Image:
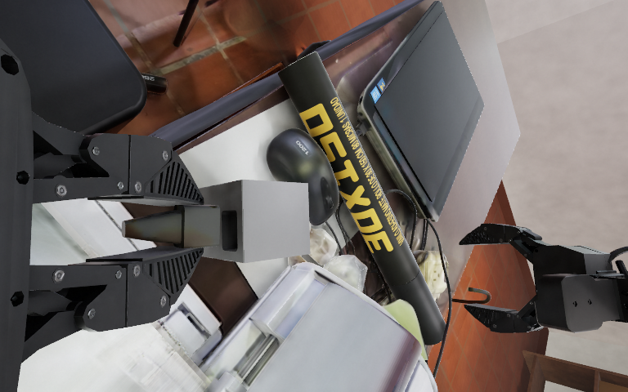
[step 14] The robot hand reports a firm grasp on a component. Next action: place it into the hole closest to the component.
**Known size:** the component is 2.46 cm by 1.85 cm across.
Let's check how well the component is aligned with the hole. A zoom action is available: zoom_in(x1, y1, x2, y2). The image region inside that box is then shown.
zoom_in(60, 140, 260, 340)
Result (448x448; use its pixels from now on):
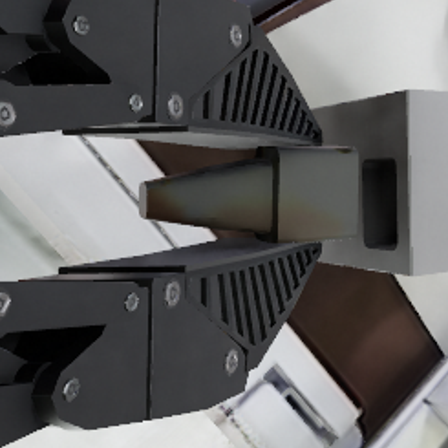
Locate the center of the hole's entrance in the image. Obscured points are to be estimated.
(379, 203)
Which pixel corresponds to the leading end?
(343, 191)
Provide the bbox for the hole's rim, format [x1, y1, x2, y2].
[361, 156, 398, 251]
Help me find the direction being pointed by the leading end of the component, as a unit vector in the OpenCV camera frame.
[0.75, 0.01, 0.66]
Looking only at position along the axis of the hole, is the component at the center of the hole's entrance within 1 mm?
No
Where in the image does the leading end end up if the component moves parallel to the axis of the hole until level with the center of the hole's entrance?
(379, 189)
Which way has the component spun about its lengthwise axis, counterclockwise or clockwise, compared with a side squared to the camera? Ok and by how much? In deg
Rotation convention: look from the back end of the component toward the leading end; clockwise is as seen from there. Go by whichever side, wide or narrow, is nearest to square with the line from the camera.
6° clockwise
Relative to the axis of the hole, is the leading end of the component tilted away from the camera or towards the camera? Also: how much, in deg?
2° towards
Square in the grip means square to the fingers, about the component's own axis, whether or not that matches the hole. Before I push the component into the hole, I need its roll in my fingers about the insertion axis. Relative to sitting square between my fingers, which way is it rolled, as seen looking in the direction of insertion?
Clockwise
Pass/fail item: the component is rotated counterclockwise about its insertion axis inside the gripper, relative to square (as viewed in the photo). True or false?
False
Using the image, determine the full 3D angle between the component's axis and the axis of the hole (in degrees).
2
